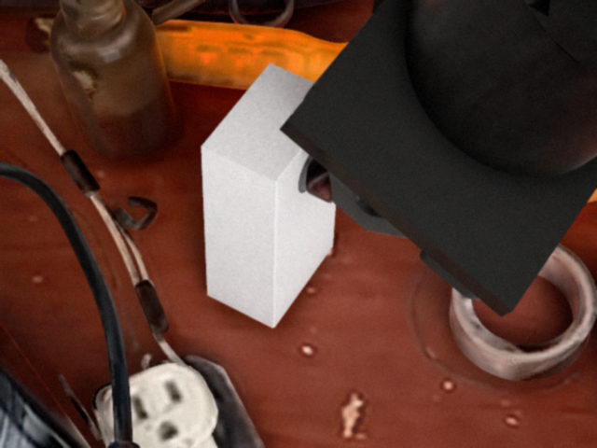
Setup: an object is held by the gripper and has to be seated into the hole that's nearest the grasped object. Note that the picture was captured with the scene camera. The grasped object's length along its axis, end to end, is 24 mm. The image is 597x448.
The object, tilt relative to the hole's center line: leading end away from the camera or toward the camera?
Away
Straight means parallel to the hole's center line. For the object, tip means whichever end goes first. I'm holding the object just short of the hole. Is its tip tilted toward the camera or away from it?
Away from the camera.
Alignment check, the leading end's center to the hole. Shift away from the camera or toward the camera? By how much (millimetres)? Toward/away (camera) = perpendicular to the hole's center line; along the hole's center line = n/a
Away, 1.6 mm
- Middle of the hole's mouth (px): (314, 164)
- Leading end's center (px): (317, 167)
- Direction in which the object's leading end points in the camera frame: [-0.83, -0.42, 0.36]
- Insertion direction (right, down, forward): [-0.86, -0.41, 0.29]
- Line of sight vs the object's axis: 69°
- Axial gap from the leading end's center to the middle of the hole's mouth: 1.7 mm
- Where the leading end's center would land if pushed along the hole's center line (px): (312, 165)
